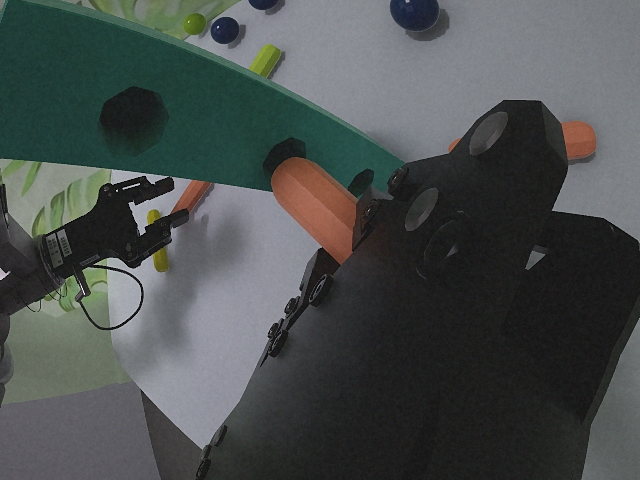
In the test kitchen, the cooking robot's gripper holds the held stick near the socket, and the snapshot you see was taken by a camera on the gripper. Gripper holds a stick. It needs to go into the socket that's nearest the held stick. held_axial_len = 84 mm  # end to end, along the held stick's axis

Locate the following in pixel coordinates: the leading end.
[284, 171]

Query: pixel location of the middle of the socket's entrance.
[285, 160]

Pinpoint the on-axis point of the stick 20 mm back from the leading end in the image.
[322, 206]

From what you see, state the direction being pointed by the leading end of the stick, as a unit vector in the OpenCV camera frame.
[-0.69, -0.67, 0.26]

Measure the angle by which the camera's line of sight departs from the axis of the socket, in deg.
48.6 deg

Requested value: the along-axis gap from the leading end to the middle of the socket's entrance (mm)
6.9 mm

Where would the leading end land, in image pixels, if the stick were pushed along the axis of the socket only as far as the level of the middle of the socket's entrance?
[275, 162]

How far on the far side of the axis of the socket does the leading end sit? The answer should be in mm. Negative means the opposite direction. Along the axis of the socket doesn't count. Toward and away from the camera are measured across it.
-3.7

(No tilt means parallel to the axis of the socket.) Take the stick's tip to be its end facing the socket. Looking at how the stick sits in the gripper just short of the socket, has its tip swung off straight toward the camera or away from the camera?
Its tip has swung 11.3° toward the camera.

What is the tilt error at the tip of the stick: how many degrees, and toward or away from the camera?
11.3° toward the camera
